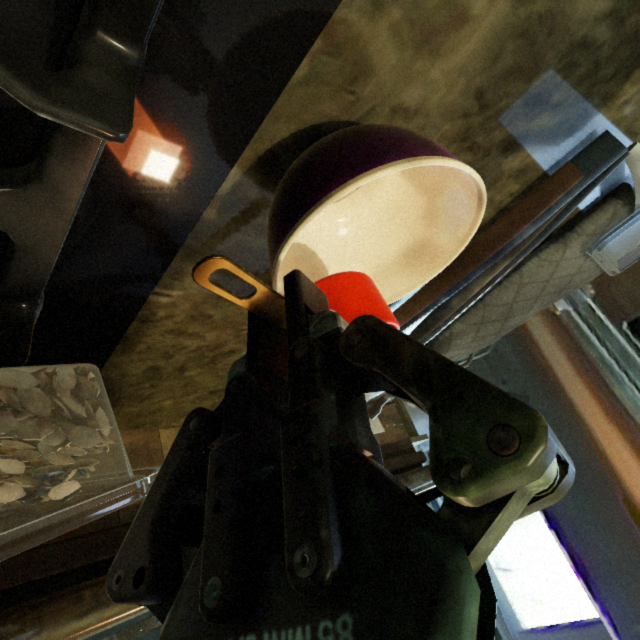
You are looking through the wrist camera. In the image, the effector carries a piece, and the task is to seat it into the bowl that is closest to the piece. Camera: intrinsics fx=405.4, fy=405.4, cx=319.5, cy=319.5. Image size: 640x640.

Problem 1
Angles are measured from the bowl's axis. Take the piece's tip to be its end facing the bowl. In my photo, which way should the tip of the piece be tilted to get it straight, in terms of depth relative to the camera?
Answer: Away from the camera
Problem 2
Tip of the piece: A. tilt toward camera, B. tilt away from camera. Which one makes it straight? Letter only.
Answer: B
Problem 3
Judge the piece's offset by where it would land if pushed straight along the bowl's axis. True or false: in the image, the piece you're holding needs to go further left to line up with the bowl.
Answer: False
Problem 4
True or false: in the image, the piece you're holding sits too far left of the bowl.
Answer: True
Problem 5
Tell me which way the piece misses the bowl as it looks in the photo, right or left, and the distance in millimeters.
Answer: Left, 35.0 millimeters
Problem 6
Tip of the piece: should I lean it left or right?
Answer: Right.
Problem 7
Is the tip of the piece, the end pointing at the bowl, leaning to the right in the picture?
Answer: No
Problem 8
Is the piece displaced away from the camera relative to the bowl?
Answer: Yes
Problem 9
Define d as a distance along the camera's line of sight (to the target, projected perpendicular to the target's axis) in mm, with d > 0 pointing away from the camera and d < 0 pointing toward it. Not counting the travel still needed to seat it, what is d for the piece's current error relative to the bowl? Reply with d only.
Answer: 7.1
